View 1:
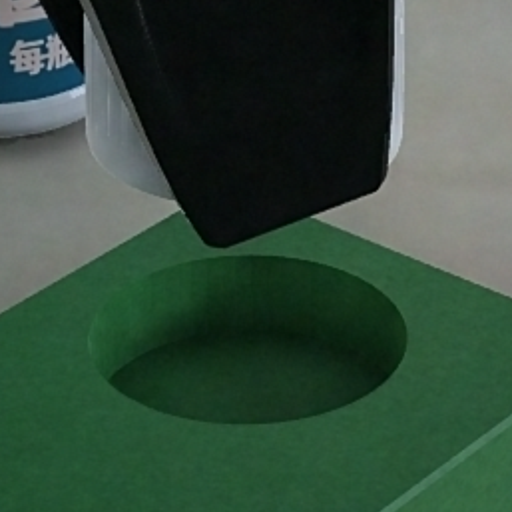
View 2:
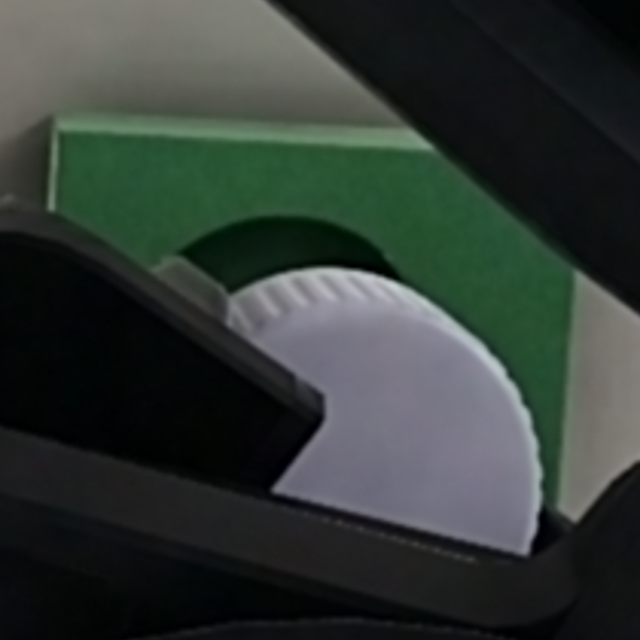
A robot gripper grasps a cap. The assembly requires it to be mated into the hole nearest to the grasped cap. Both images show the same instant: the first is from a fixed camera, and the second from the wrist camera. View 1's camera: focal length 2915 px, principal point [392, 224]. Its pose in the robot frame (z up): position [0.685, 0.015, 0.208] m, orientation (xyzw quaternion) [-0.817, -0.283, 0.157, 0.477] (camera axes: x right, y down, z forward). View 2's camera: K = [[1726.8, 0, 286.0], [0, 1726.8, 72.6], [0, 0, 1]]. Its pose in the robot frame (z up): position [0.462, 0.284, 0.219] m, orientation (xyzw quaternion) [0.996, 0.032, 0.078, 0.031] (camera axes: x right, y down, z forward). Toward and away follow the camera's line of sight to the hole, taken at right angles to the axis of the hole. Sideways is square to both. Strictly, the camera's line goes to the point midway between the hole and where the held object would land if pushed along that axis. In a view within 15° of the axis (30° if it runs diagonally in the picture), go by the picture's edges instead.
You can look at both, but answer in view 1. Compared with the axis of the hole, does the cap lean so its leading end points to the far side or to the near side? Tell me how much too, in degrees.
Near side, 2°

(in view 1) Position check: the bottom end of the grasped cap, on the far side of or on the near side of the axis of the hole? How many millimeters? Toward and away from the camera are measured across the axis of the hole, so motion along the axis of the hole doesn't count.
Near side, 0.4 mm
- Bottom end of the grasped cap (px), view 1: [244, 137]
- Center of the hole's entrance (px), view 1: [248, 335]
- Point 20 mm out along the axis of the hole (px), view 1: [246, 187]
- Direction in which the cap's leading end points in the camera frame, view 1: [-0.02, 0.89, 0.46]
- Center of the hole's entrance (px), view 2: [278, 378]
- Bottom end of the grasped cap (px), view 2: [320, 446]
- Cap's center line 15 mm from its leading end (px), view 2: [346, 486]
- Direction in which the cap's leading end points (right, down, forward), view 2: [-0.14, -0.03, 0.99]
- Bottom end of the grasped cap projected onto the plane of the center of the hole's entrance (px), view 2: [280, 381]
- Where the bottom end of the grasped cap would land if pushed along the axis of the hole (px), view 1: [247, 337]

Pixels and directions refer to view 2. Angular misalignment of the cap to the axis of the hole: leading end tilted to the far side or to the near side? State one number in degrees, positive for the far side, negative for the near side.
2

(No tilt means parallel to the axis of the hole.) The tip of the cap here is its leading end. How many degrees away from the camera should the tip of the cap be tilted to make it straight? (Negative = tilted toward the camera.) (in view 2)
-2°
